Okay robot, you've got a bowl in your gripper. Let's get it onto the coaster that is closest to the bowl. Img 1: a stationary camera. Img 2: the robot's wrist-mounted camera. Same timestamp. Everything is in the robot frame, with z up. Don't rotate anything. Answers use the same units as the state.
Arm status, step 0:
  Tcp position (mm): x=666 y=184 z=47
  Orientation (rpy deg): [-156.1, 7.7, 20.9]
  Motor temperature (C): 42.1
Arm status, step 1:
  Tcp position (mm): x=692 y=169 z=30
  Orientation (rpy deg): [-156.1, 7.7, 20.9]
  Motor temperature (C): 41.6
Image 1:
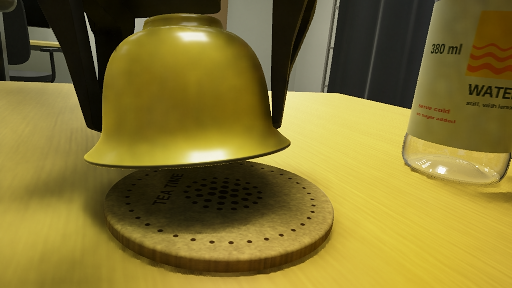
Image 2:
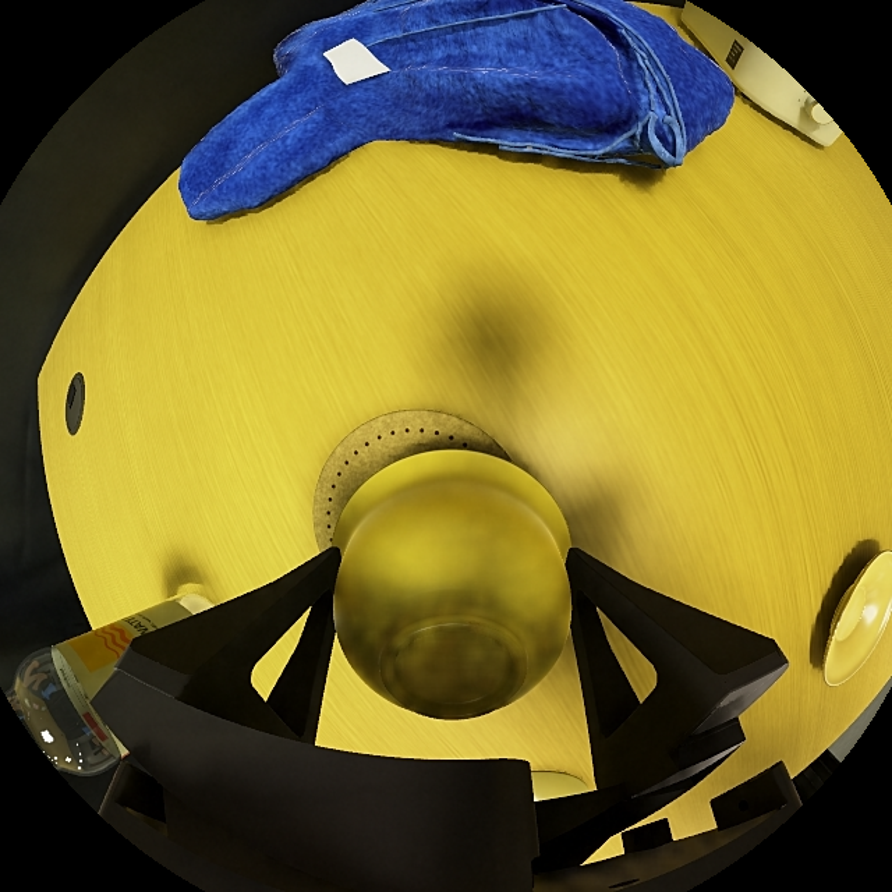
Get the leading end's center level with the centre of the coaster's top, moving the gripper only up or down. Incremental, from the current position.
x=0 y=0 z=-14

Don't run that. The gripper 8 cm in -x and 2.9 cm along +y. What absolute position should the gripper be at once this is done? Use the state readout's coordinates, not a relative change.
x=612 y=198 z=30

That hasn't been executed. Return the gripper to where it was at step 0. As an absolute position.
x=666 y=184 z=47
